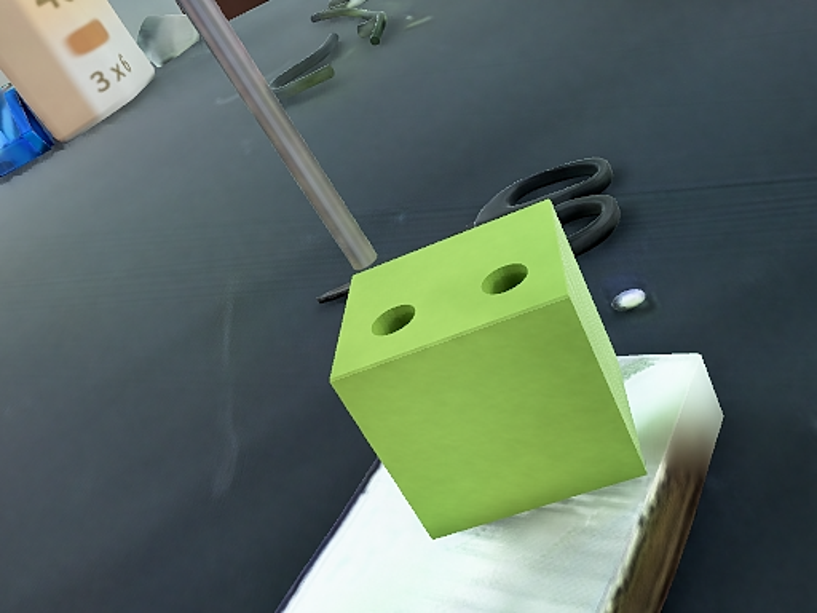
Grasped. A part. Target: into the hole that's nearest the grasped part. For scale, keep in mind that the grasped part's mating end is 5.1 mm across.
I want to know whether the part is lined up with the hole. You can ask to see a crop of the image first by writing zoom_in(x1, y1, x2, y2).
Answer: zoom_in(280, 100, 560, 380)
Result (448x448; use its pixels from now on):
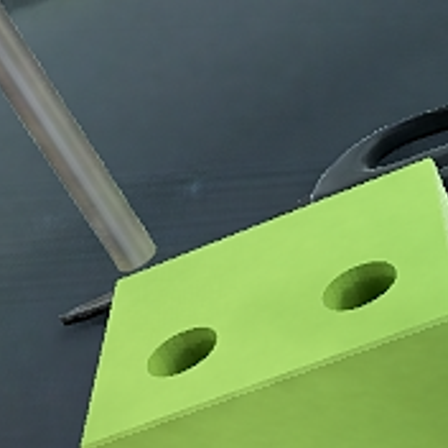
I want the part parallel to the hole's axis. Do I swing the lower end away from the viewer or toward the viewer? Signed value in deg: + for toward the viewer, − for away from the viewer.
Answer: -2
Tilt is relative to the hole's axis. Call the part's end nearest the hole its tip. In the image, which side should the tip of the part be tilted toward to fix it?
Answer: Left
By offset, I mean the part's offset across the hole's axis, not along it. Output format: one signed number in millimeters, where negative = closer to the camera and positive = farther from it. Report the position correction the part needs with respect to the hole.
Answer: -3.8
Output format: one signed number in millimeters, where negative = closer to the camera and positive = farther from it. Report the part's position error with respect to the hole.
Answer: 3.8
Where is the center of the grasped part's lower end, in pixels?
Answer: (138, 259)
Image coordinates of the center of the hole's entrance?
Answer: (181, 351)
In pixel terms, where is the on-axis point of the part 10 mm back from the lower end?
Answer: (93, 189)
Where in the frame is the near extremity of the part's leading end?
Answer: (142, 266)
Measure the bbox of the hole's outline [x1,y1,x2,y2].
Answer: [146, 326, 217, 377]
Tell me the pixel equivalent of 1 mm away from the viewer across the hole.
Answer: 4.0
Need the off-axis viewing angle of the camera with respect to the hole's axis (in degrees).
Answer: 62
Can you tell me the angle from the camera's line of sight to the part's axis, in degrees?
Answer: 68
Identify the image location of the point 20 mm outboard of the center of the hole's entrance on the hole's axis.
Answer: (101, 211)
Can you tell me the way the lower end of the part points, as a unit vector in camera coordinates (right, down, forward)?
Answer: [0.48, 0.76, 0.44]
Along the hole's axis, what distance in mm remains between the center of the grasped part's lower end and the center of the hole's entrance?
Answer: 11.3 mm
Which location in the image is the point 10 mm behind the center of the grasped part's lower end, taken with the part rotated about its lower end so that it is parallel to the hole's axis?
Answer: (97, 187)
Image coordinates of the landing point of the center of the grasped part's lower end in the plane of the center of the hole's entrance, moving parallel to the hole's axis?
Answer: (180, 334)
